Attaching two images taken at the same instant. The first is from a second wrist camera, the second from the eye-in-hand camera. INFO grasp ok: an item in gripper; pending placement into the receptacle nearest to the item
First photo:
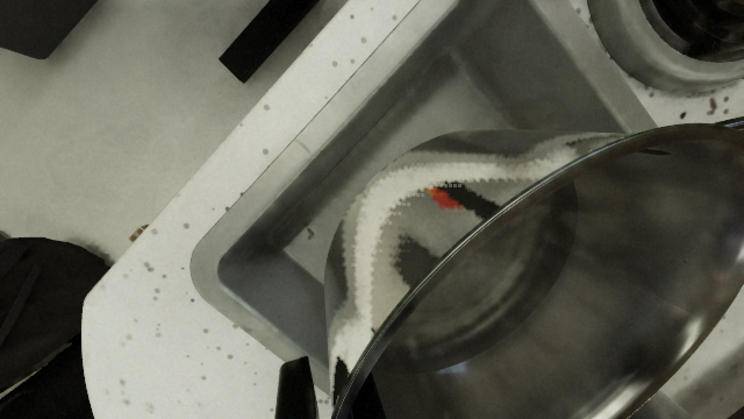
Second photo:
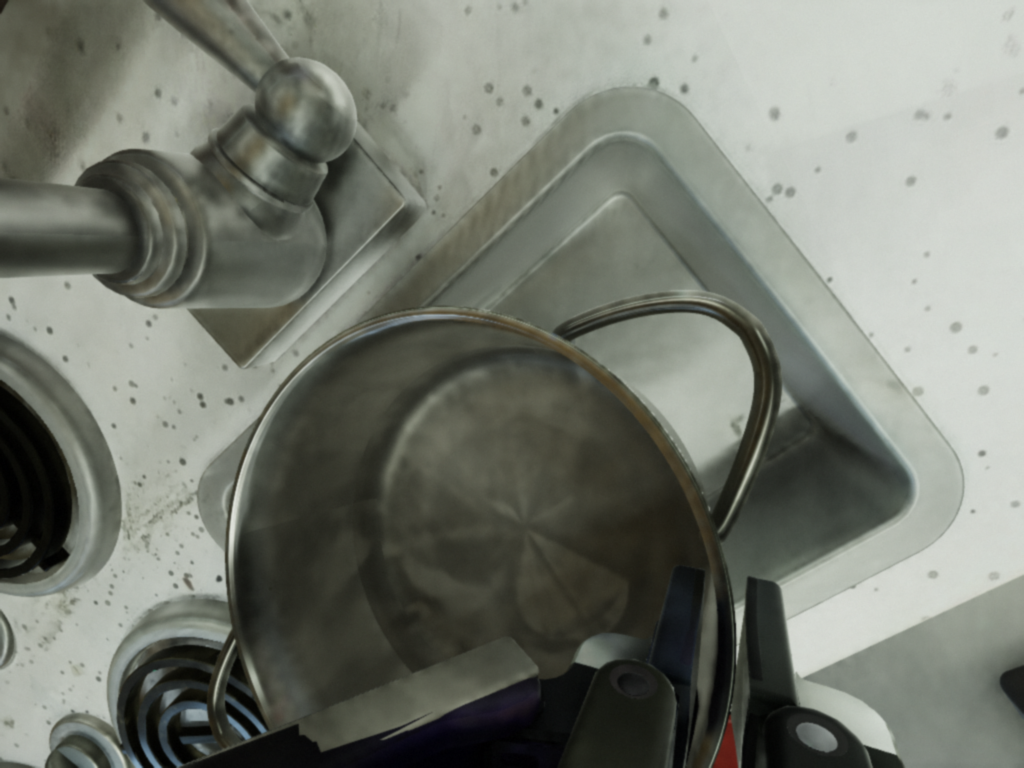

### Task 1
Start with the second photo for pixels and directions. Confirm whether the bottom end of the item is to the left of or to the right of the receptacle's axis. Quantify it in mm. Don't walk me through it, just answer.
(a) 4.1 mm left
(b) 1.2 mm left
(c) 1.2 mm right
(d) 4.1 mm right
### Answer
d

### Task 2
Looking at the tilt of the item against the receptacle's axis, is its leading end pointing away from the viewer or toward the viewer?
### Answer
Away

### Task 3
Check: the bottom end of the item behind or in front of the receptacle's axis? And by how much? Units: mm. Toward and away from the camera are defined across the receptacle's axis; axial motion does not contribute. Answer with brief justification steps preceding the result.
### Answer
The second photo: leading end at (526, 526), receptacle at (522, 502)
The first photo: leading end at (445, 254), receptacle at (439, 229)
Let g be the gap along the axis, d the offset away from the second photo's camera, and s the offset to the right in the second photo
s ≈ 4.1 mm
In the second photo it looks 6.9 mm out along the axis: 0.48 g + 0.87 d - 0.02 s = 6.9
In the first photo it looks 9.6 mm out along the axis: 0.4 g - 0.41 d - 0.82 s = 9.6
Solving: g = 26.0 mm, d = -6.3 mm
Final answer: In front, 6.3 mm

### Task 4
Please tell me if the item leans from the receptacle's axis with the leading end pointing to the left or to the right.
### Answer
Right
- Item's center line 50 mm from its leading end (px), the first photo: (533, 343)
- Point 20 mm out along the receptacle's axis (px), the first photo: (452, 239)
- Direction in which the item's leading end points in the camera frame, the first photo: [-0.28, -0.39, 0.88]
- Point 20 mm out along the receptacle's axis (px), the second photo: (512, 528)
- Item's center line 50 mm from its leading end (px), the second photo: (450, 576)
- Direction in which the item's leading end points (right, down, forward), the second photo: [0.40, 0.00, 0.92]
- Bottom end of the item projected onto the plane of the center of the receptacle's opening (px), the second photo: (537, 491)
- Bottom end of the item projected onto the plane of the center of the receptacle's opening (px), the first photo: (429, 238)

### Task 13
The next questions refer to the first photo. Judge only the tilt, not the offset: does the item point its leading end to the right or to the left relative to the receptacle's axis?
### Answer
Left

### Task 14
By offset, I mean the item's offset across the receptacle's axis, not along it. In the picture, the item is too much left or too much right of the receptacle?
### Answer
Too much left
